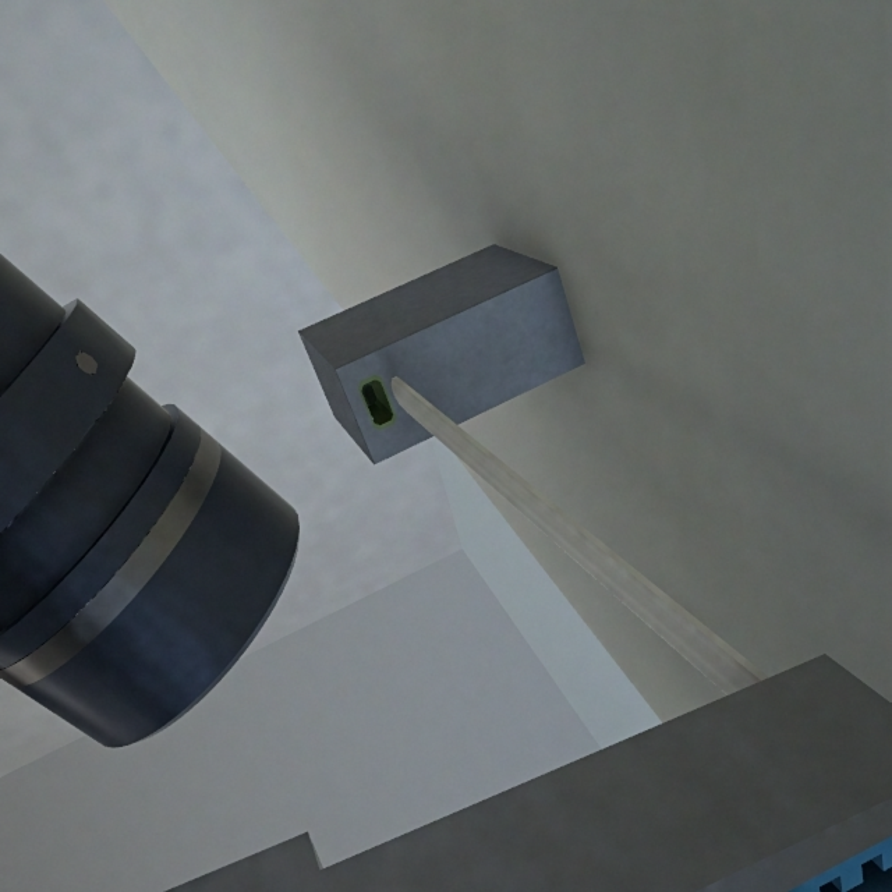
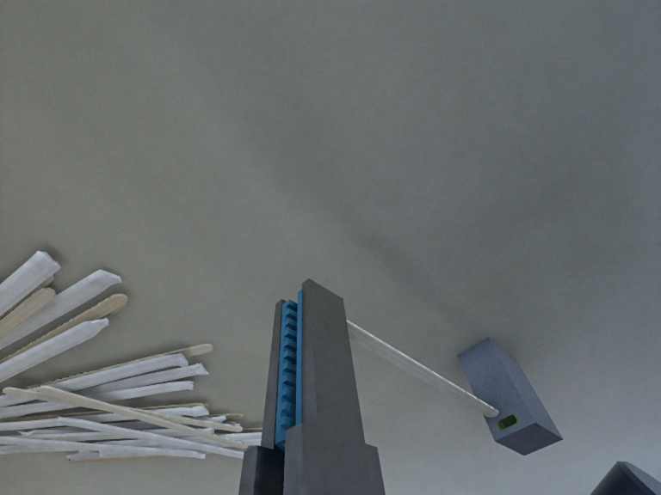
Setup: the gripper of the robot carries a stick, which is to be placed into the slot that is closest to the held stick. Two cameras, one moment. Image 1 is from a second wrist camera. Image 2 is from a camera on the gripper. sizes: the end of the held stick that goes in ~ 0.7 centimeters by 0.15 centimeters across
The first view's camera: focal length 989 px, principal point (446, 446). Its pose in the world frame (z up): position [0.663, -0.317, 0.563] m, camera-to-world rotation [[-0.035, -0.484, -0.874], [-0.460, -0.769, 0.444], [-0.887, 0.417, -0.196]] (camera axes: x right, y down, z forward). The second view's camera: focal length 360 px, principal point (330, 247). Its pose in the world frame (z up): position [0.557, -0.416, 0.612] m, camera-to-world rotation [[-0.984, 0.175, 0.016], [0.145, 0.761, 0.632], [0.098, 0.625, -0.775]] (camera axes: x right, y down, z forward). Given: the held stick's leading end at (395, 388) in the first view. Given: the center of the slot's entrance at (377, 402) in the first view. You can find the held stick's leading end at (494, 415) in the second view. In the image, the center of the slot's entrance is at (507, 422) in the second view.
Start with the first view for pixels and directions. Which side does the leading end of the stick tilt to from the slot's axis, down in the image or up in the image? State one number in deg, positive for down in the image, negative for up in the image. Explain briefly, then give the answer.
Leading end at (395, 388)
50 mm back along its center line: (490, 469)
If it were straight, that would be at (486, 470)
The difference has a component of 0.8 px up in the image
At about 5.63 px/mm, that's 0.8 / 5.63 = 0.1 mm
Its rear end leans asin(0.1 / 50) = 0° that way
So: 0

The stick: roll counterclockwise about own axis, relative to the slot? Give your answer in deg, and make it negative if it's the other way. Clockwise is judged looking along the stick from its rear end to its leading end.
-4

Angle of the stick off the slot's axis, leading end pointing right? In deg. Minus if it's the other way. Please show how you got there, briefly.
Leading end at (395, 388)
50 mm back along its center line: (490, 469)
If it were straight, that would be at (486, 470)
The difference has a component of 3.9 px right
At about 5.64 px/mm, that's 3.9 / 5.64 = 0.7 mm
Its rear end leans asin(0.7 / 50) = 1° that way, so its leading end points left
So: -1

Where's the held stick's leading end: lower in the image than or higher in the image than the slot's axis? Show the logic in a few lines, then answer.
Leading end at (395, 388), slot at (377, 402)
Gap along the axis ≈ 4.6 mm
Pushed straight in, it lands at (389, 382)
Its miss has a component of 18.7 px up in the image
Scale that way ≈ 4.47 px/mm
Offset = 18.7 / 4.47 = 4.2 mm
So: Higher

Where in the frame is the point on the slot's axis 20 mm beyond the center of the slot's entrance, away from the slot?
(406, 431)

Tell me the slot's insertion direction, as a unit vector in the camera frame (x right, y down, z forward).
[-0.35, -0.32, 0.88]

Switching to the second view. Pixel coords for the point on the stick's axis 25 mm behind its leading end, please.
(470, 400)

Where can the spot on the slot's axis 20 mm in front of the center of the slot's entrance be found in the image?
(488, 411)

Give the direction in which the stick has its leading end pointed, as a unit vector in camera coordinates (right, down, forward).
[0.71, 0.51, 0.48]

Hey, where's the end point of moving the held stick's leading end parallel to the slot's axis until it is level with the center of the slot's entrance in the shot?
(498, 417)
